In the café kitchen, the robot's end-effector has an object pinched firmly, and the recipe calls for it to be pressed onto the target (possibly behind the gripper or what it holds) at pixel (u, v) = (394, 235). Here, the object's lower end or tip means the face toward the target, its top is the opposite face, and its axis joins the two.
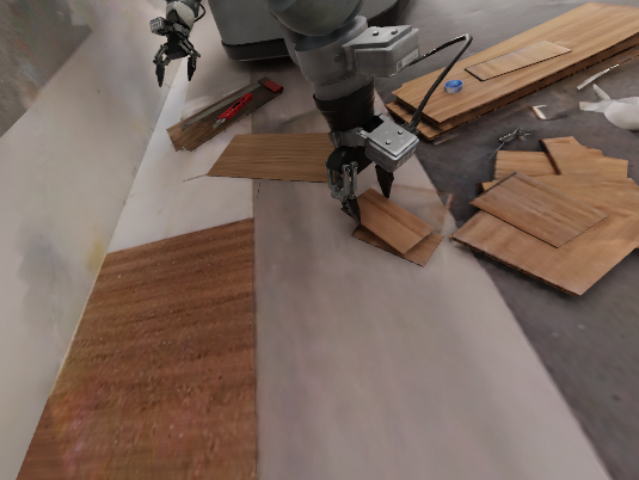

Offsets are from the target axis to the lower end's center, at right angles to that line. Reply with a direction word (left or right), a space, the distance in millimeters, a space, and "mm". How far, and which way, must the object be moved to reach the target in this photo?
right 12 mm
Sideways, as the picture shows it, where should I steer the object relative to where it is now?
Further right
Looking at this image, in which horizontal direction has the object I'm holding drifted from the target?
To the left.
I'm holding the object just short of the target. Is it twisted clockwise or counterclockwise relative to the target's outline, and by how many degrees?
Clockwise, 9 degrees.
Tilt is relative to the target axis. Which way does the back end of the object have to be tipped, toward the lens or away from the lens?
Away from the lens
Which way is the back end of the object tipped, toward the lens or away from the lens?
Toward the lens
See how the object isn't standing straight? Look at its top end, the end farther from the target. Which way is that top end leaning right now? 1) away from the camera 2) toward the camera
2
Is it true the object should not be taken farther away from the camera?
Yes
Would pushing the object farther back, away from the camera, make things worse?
Yes
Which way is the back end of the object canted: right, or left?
It's canted right.
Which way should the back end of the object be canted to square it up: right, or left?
It should be canted left.
